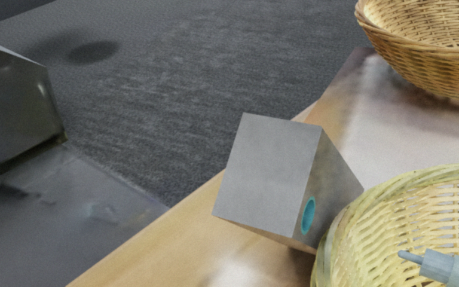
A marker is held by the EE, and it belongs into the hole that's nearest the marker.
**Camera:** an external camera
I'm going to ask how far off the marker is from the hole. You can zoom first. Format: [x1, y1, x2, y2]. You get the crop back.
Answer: [219, 47, 459, 287]
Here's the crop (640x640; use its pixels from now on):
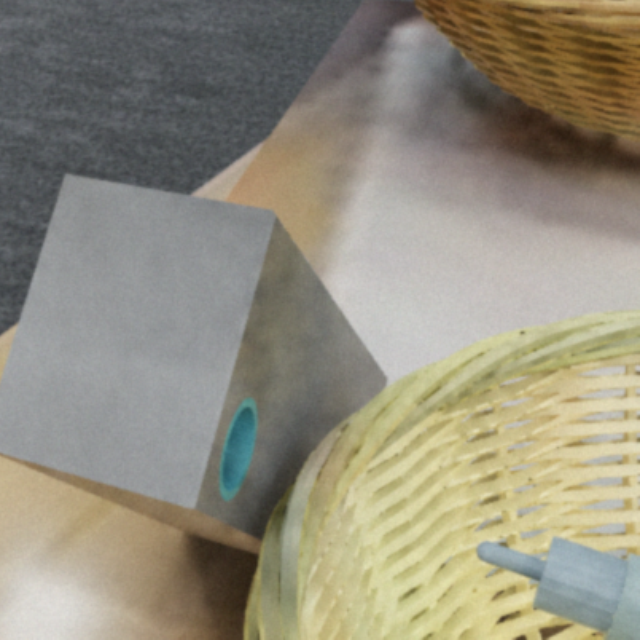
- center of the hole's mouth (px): (238, 449)
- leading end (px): (476, 547)
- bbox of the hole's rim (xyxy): [222, 406, 254, 491]
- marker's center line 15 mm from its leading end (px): (601, 591)
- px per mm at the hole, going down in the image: 7.2
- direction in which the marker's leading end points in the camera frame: [-0.88, -0.27, 0.38]

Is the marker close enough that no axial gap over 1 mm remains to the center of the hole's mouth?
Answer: no
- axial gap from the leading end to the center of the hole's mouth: 33.8 mm
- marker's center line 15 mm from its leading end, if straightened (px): (603, 583)
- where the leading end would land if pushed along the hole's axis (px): (225, 478)

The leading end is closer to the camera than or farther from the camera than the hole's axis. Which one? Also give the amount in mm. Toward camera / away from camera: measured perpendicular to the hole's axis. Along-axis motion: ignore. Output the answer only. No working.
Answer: closer, 3.0 mm

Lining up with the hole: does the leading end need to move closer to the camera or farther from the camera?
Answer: farther

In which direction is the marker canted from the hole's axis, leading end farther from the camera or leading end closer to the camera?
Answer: closer

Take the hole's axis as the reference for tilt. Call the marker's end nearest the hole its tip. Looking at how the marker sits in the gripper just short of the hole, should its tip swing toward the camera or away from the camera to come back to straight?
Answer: Its tip should swing 5° away from the camera.

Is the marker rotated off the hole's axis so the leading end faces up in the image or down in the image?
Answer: up

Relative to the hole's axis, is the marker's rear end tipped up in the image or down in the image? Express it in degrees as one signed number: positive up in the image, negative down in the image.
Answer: -4
